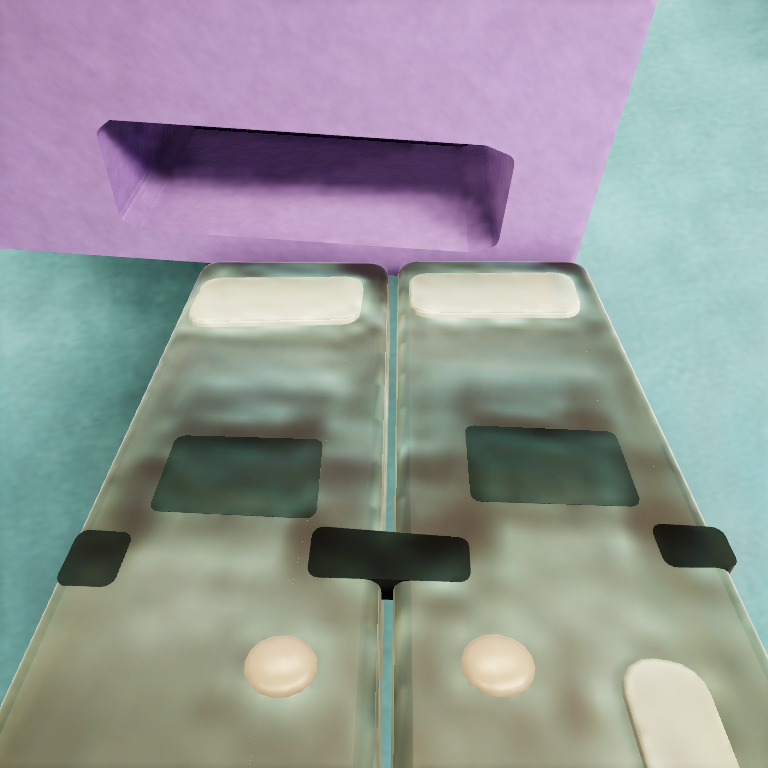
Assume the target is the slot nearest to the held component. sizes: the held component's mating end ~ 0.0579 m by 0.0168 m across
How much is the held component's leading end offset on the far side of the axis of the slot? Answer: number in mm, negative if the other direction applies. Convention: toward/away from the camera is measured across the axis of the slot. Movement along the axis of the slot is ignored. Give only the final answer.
13

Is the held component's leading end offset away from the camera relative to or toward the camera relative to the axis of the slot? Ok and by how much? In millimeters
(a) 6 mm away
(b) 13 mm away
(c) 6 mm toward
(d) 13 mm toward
b

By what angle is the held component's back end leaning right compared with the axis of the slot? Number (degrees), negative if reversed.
1

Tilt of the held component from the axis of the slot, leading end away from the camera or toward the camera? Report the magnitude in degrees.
away, 7°

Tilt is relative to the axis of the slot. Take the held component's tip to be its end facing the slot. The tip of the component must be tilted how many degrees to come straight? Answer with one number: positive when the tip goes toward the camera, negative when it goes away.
+7°

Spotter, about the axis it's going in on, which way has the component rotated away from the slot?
Counterclockwise

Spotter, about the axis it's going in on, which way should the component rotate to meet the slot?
Clockwise

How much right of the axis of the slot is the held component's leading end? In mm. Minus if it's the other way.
15

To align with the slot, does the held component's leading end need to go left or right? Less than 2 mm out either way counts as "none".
left
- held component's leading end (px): (392, 299)
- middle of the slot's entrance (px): (307, 190)
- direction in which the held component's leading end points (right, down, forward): [0.02, -0.64, 0.77]
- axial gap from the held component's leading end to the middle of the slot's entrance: 5 mm
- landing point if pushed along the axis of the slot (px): (394, 279)
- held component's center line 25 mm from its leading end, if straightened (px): (384, 419)
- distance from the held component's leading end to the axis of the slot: 20 mm
